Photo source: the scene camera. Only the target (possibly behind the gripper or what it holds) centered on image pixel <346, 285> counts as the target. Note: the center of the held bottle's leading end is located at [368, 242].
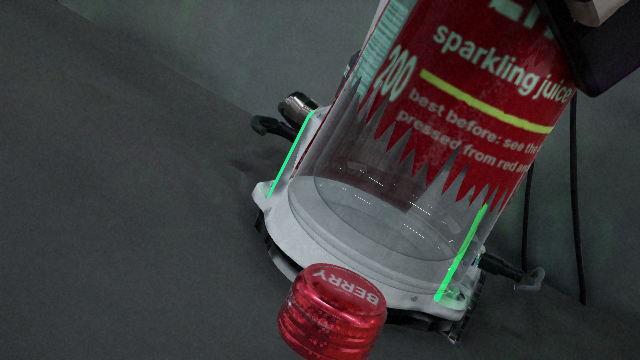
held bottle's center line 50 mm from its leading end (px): [459, 83]
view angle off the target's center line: 64°
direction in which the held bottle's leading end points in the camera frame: [-0.45, 0.84, 0.31]
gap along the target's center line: 14 mm
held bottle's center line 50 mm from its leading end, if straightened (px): [447, 79]
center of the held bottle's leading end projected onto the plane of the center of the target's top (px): [348, 285]
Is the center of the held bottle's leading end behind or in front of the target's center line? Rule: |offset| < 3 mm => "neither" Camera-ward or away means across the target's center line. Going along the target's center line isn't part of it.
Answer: neither
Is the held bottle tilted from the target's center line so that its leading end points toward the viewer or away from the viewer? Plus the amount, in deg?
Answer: toward, 3°
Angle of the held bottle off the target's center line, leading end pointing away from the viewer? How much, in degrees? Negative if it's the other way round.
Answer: -3
